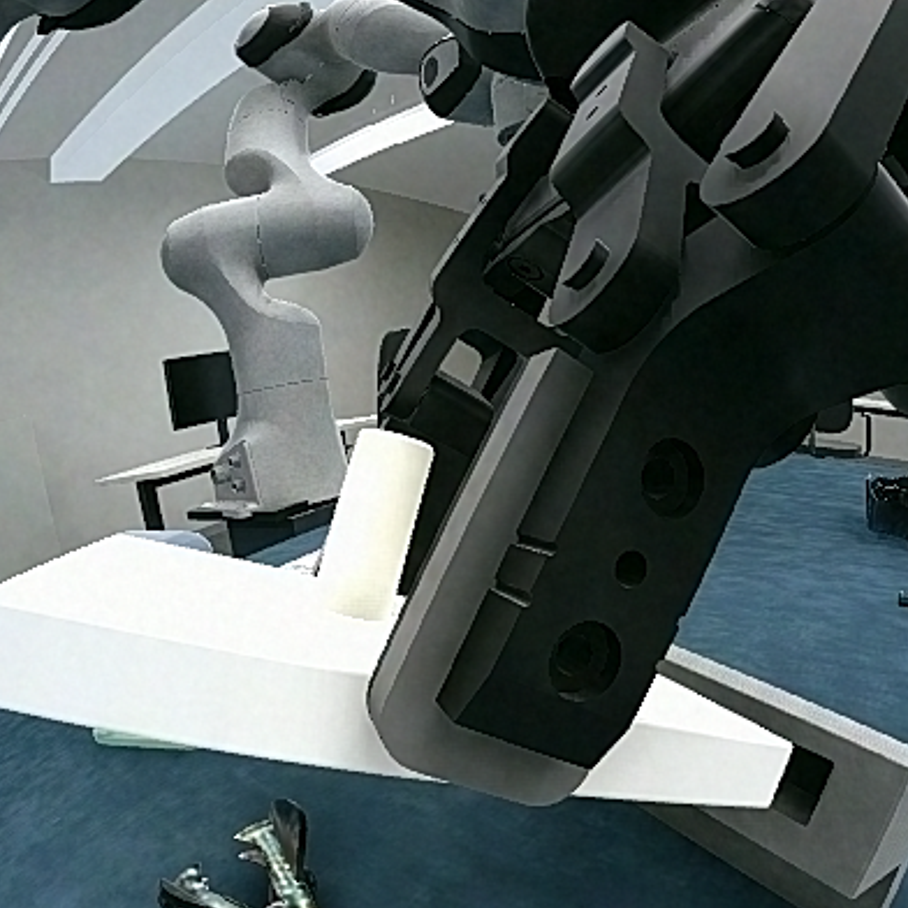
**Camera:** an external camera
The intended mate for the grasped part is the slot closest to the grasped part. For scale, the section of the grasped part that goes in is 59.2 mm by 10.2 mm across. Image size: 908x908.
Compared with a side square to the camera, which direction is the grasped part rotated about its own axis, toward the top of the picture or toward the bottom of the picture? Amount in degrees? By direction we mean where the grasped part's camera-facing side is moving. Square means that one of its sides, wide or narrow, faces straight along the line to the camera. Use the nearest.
down, 13°

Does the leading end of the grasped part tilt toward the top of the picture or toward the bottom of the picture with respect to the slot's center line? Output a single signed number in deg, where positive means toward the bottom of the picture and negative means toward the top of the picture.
4

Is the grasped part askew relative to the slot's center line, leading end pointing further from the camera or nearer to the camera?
nearer

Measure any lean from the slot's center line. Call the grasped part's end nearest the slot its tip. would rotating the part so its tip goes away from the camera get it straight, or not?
yes

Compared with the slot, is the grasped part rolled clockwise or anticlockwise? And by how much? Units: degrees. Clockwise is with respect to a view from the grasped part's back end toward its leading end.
0°

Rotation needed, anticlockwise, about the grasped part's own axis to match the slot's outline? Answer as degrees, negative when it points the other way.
0

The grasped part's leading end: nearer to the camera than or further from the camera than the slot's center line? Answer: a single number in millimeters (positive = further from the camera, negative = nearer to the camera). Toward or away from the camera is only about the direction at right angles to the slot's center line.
-0.8
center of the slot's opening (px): (685, 726)
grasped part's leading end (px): (668, 709)
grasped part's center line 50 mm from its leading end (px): (402, 658)
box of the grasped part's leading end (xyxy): [580, 642, 797, 809]
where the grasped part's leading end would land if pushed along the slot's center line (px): (690, 712)
